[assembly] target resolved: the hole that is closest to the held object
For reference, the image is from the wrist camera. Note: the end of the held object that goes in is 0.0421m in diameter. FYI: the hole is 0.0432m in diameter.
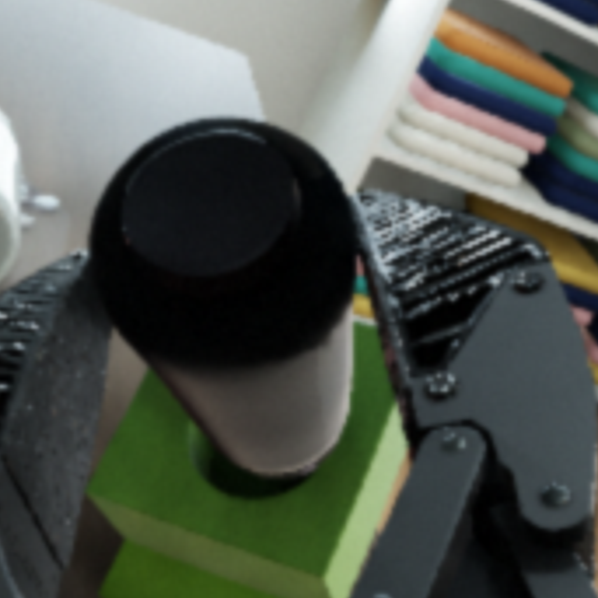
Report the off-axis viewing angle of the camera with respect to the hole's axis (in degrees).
27
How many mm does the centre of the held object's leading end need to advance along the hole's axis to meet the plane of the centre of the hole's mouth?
5.0 mm
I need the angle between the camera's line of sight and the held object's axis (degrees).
17
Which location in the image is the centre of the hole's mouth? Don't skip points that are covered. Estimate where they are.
(259, 430)
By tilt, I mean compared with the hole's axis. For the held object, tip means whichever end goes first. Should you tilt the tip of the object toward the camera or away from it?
toward
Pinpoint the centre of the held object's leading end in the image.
(279, 417)
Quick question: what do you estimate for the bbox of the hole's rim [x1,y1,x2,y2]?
[187, 366, 332, 498]
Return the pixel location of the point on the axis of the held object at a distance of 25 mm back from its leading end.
(271, 391)
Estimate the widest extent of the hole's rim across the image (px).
148
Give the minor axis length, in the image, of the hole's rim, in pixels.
130
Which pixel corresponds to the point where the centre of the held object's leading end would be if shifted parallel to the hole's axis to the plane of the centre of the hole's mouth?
(282, 424)
